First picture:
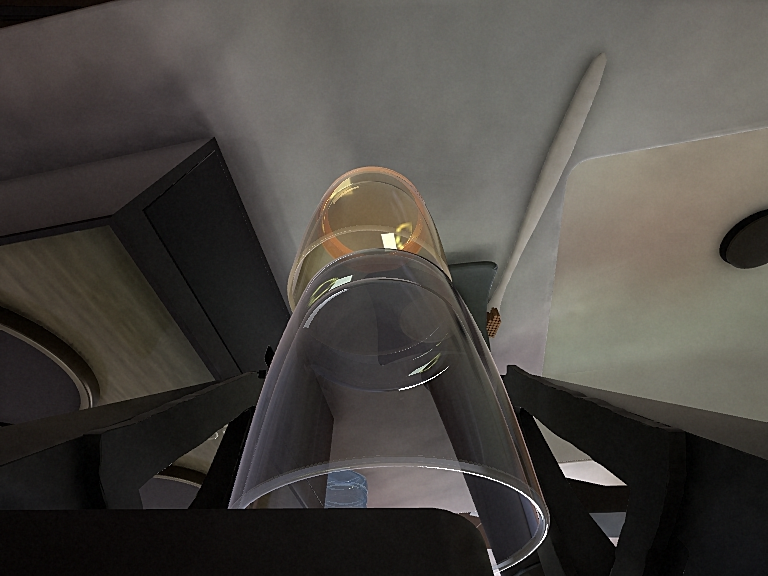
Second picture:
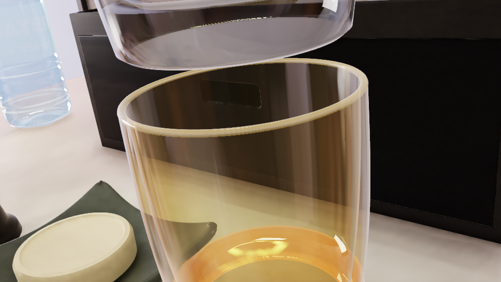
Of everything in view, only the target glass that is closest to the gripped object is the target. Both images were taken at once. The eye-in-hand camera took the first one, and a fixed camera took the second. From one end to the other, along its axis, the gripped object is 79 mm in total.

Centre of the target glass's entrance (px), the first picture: (370, 299)
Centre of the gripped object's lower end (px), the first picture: (380, 314)
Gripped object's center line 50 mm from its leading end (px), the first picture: (384, 428)
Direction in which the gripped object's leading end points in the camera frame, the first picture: [-0.03, -0.59, 0.81]
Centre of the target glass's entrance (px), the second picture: (241, 86)
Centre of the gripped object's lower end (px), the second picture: (234, 40)
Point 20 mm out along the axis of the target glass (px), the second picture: (232, 16)
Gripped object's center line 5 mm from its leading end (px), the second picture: (231, 21)
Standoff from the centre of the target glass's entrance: 15 mm
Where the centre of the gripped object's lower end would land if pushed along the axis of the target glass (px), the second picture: (241, 92)
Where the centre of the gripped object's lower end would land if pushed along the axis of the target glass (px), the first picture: (380, 291)

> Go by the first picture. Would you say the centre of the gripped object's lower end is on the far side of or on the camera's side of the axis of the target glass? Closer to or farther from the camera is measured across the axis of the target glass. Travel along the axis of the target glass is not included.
Camera's side

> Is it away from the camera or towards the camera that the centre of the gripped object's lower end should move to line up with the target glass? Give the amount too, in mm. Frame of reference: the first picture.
Away, 5 mm

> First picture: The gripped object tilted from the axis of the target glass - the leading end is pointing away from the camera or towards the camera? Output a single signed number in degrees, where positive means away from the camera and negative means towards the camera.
1

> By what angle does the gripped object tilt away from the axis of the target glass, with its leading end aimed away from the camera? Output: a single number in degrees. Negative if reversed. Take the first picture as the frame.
1
